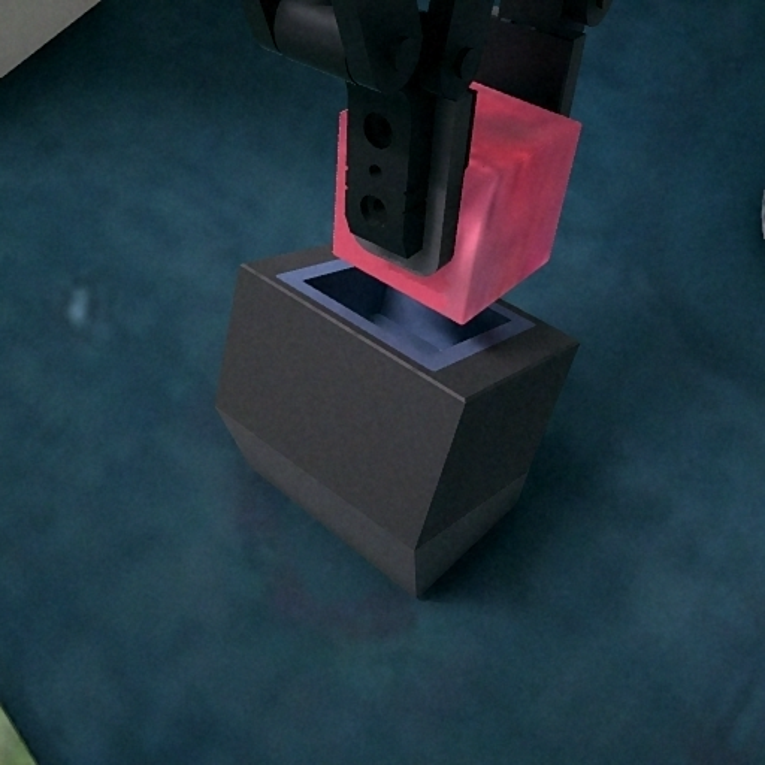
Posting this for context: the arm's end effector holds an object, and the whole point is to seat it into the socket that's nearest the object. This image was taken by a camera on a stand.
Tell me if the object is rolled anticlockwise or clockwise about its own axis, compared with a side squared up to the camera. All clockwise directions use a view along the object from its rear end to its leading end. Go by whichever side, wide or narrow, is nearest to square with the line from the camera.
clockwise
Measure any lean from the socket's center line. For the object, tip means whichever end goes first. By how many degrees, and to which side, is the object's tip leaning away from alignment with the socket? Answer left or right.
7 degrees, right
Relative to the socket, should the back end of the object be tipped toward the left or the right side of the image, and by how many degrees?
Toward the right side, 7 degrees
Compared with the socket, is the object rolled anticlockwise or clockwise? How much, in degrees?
anticlockwise, 1 deg
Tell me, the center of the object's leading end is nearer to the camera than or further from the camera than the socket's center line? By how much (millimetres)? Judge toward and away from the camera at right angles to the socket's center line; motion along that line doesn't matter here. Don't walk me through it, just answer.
nearer, 2.2 mm
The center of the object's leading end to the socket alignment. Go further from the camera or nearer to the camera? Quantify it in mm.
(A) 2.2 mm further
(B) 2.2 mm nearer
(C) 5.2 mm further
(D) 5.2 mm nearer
A
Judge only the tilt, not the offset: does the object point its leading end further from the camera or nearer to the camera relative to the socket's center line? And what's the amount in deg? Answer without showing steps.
further, 13 deg
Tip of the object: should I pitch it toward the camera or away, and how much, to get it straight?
Toward, 13°
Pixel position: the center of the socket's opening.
(409, 301)
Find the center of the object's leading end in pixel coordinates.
(441, 258)
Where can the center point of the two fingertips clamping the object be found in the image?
(459, 192)
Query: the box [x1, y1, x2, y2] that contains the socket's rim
[301, 255, 512, 356]
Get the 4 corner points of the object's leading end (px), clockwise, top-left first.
(331, 254), (425, 200), (549, 261), (462, 326)
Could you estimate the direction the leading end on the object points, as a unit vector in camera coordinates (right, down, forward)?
[-0.08, 0.74, 0.66]
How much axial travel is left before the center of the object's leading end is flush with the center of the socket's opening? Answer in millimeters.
13.4 mm
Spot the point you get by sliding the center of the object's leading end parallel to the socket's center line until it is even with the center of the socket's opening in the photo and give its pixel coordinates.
(426, 309)
